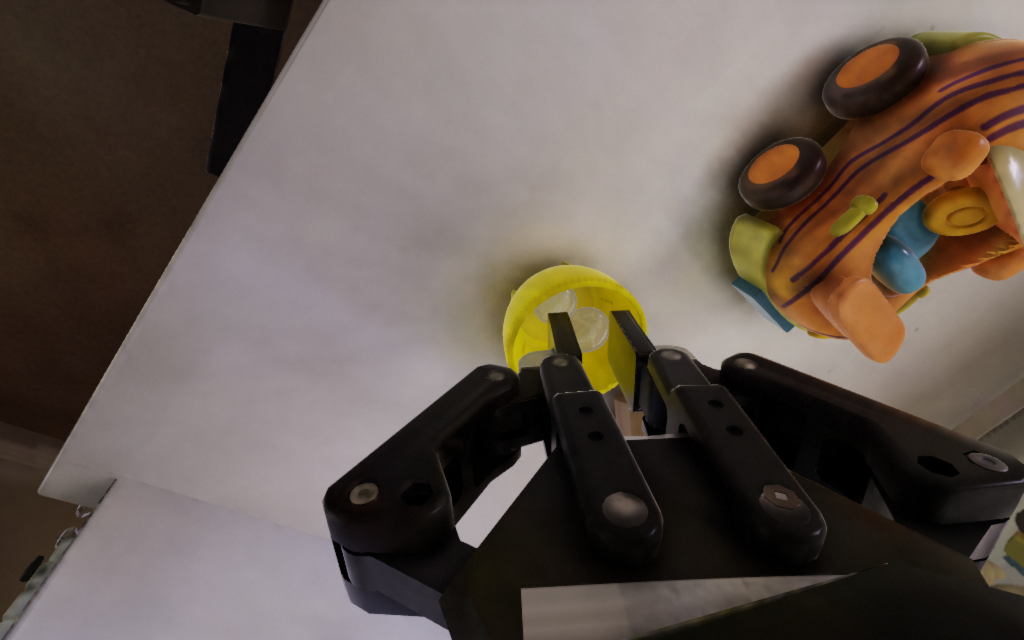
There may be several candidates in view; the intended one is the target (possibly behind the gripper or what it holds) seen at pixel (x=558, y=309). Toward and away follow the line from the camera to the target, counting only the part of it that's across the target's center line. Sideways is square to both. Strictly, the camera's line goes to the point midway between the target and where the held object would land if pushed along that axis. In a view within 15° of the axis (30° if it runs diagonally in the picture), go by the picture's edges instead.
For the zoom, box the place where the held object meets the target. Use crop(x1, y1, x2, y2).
crop(510, 250, 630, 370)
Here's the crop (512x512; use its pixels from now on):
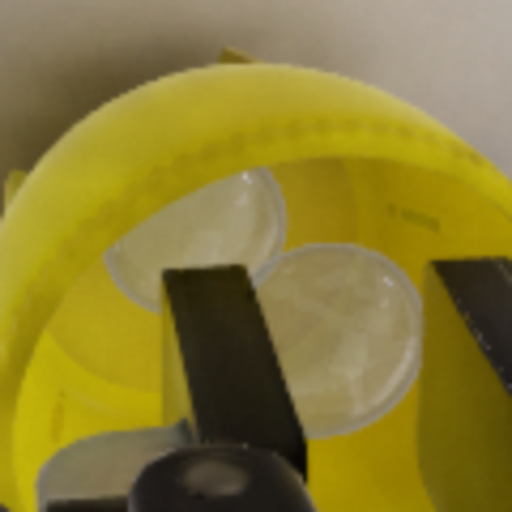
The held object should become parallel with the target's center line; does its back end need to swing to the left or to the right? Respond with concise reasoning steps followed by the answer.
Leading end at (316, 326)
10 mm back along its center line: (336, 391)
If it were straight, that would be at (354, 383)
The difference has a component of 19.4 px to the left
At about 11.58 px/mm, that's 19.4 / 11.58 = 1.7 mm
Its back end leans asin(1.7 / 10) = 10° that way, so its leading end points to the right
Answer: Right
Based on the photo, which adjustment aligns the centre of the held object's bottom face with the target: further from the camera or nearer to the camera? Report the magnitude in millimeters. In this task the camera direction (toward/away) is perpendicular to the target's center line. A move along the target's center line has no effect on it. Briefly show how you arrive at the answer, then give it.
Leading end at (316, 326), target at (208, 253)
Gap along the axis ≈ 23.7 mm
Pushed straight on, it lands at (240, 209)
Its miss has a component of 20.2 px nearer to the camera
Scale that way ≈ 8.21 px/mm
Offset = 20.2 / 8.21 = 2.5 mm
Answer: 2.5 mm further
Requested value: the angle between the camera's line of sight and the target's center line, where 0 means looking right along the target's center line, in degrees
33
